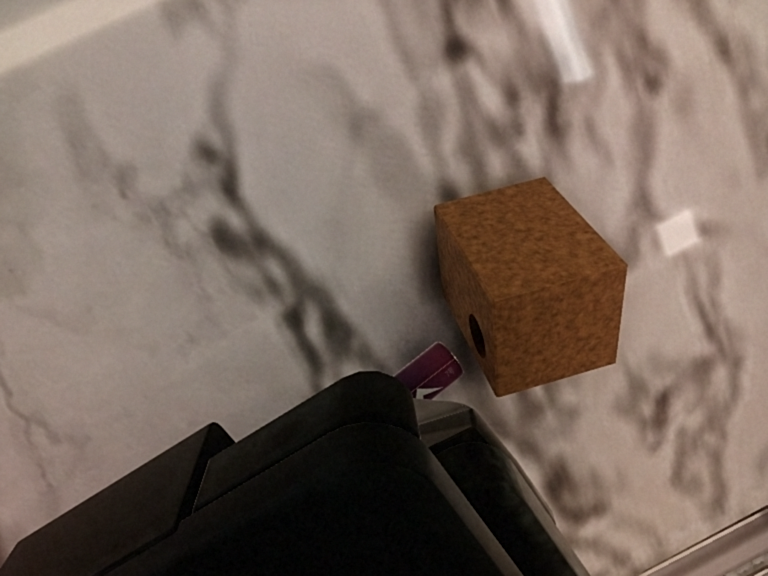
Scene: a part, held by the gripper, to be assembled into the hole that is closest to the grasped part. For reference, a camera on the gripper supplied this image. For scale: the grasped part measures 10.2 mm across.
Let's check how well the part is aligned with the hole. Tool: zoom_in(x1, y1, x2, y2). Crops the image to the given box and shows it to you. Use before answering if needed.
zoom_in(380, 290, 500, 410)
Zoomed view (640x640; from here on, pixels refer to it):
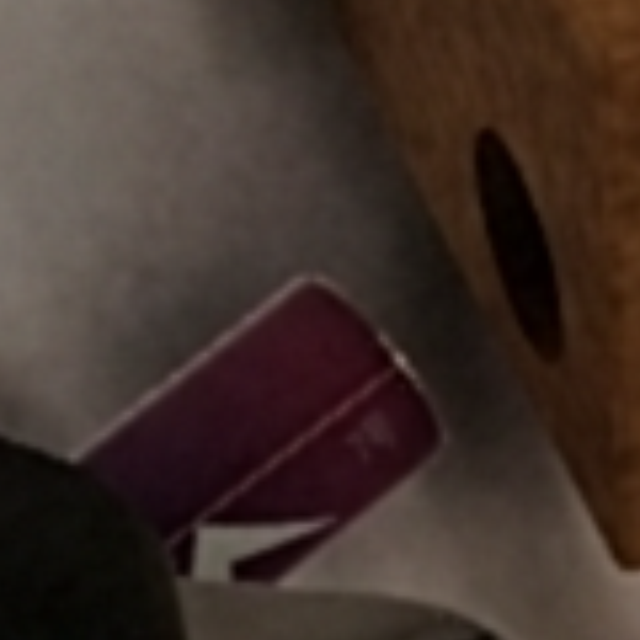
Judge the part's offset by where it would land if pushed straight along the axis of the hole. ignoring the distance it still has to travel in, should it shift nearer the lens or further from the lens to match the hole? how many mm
nearer the lens, 8.2 mm
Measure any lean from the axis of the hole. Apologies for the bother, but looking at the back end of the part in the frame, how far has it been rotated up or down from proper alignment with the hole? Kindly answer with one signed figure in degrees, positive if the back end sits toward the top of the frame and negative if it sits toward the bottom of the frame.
-22°
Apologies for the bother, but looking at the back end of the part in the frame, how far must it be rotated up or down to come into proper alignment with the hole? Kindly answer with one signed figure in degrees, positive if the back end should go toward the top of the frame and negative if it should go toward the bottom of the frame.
+22°
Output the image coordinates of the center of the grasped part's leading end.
(385, 353)
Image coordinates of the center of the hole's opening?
(518, 246)
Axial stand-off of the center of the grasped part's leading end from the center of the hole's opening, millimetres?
5.5 mm
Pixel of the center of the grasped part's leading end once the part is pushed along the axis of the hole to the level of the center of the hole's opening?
(498, 321)
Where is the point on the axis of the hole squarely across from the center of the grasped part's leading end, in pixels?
(398, 280)
